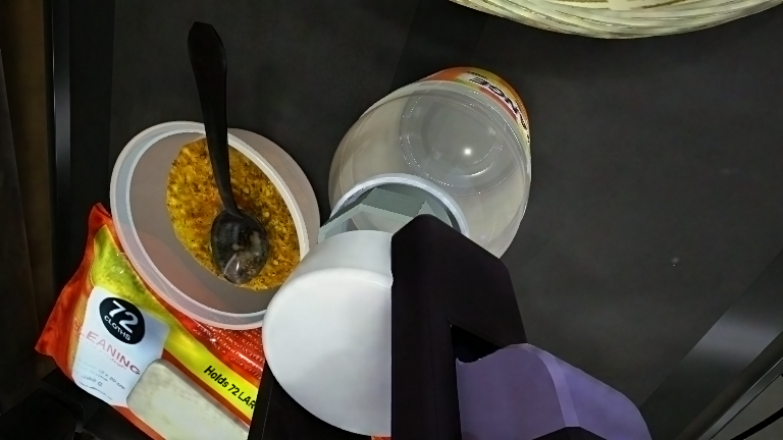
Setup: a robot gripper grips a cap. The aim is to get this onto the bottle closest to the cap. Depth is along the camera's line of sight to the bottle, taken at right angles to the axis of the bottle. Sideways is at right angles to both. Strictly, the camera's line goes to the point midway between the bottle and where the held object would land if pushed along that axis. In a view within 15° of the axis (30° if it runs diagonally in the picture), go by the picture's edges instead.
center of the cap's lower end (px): [378, 311]
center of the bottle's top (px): [376, 270]
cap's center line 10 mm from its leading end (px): [362, 346]
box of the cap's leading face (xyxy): [293, 229, 469, 382]
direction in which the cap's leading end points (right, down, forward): [0.23, -0.41, 0.88]
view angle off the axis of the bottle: 34°
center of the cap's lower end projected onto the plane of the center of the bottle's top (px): [391, 286]

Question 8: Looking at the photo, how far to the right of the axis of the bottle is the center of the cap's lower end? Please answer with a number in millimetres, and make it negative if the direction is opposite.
4.3

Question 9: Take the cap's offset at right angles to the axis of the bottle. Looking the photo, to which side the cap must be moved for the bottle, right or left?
Left

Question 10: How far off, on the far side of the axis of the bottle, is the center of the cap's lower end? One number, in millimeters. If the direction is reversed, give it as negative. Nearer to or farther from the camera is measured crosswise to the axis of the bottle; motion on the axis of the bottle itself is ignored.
1.4

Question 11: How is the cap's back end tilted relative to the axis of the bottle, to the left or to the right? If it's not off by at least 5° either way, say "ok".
ok
